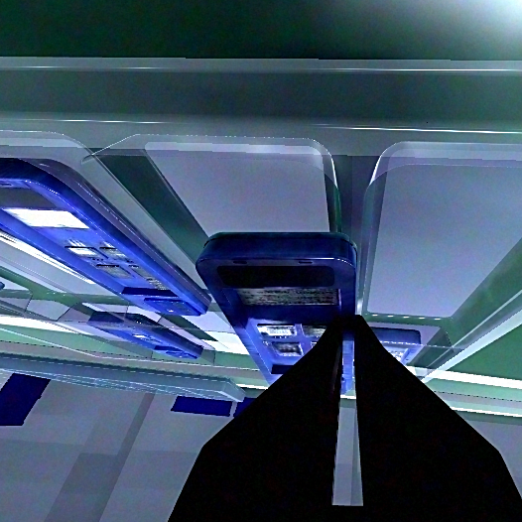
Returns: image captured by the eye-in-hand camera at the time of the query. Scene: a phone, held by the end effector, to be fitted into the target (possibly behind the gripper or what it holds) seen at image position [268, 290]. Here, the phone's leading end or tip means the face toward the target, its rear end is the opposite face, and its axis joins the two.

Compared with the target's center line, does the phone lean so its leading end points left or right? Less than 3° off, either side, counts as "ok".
ok
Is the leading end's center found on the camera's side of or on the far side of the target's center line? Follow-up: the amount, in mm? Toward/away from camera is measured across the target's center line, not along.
2.3 mm to the far side
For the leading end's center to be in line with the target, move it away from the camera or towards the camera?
Towards
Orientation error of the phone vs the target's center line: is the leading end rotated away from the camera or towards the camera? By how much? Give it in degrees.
11° away
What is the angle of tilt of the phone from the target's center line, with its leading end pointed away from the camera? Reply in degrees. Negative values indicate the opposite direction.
11
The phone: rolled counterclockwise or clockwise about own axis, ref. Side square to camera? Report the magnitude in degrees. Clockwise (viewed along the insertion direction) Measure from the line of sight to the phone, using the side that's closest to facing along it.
10° counterclockwise
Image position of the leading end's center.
(307, 325)
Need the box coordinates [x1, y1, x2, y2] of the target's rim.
[52, 154, 346, 339]
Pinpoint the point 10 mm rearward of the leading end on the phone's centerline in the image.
(305, 343)
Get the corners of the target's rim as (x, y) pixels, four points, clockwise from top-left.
(52, 154), (339, 163), (346, 339), (244, 332)
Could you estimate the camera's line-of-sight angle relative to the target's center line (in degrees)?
65
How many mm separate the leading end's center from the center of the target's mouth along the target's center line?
14.9 mm
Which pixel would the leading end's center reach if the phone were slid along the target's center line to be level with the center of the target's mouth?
(311, 300)
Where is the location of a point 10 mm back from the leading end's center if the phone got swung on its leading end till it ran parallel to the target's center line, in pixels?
(304, 344)
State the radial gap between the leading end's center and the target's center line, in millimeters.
24.4
